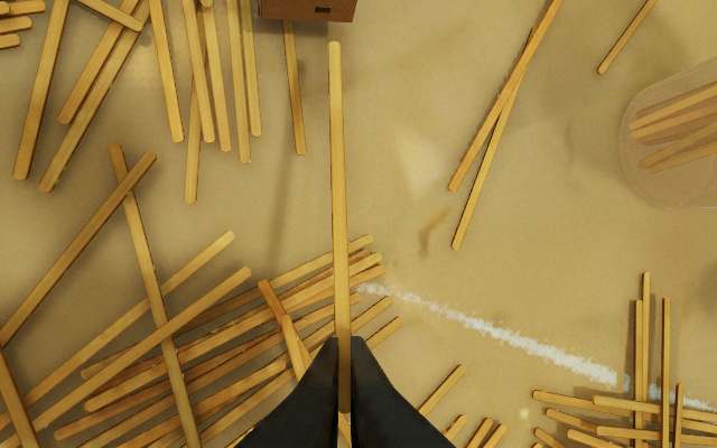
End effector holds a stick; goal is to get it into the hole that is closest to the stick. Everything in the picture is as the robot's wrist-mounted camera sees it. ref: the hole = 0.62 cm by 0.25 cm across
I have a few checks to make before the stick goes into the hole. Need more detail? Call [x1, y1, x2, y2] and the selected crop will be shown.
[280, 0, 410, 130]
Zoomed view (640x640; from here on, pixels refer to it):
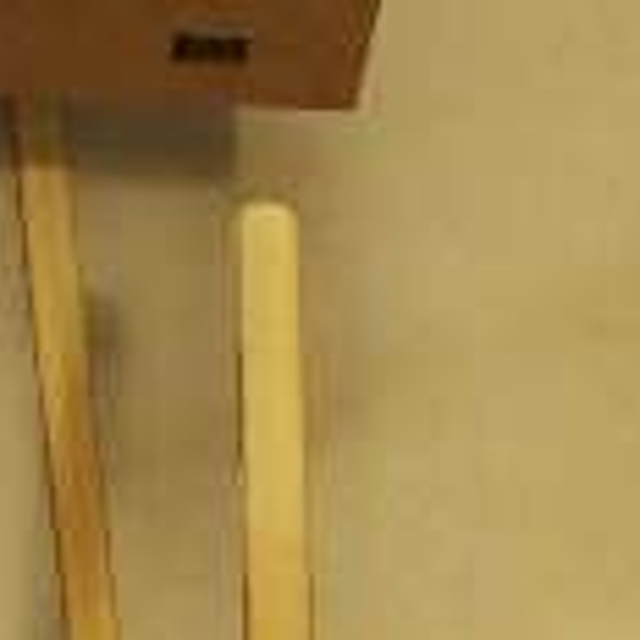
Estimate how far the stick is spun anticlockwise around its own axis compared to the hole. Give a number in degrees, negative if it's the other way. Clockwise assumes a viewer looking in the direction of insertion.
0
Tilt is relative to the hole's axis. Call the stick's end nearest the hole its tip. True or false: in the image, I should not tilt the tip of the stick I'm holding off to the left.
False
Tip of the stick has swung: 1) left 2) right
2
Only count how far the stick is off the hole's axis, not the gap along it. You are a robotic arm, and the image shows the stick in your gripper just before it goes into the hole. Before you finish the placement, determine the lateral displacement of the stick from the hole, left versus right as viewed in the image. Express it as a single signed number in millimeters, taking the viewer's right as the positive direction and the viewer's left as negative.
+2.4 mm
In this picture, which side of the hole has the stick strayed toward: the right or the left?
It has strayed toward the right.
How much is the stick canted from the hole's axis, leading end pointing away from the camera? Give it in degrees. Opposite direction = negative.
1
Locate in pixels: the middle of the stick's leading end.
(266, 209)
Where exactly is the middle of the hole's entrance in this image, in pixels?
(209, 49)
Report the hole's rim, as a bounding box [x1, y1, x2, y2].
[170, 34, 248, 64]
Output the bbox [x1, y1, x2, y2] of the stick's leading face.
[236, 199, 295, 219]
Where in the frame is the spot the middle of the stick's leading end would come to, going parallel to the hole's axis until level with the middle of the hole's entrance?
(238, 52)
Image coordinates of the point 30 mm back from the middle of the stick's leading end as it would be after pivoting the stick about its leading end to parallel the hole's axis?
(320, 525)
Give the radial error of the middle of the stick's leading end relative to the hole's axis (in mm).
2.5 mm
